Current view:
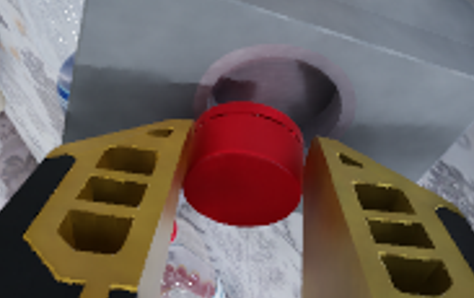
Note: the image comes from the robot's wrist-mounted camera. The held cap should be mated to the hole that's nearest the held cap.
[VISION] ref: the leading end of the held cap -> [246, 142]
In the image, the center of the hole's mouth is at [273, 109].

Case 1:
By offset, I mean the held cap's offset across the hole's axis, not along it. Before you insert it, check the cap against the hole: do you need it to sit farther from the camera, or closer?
Closer
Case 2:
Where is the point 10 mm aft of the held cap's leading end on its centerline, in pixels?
[242, 172]
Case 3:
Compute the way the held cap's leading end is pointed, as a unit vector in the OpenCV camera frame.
[0.10, -0.70, 0.71]
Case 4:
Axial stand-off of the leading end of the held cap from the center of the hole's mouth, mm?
6 mm
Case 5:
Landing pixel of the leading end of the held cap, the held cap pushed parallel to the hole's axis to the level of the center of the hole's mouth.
[247, 126]
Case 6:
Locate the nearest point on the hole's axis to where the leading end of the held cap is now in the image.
[273, 125]
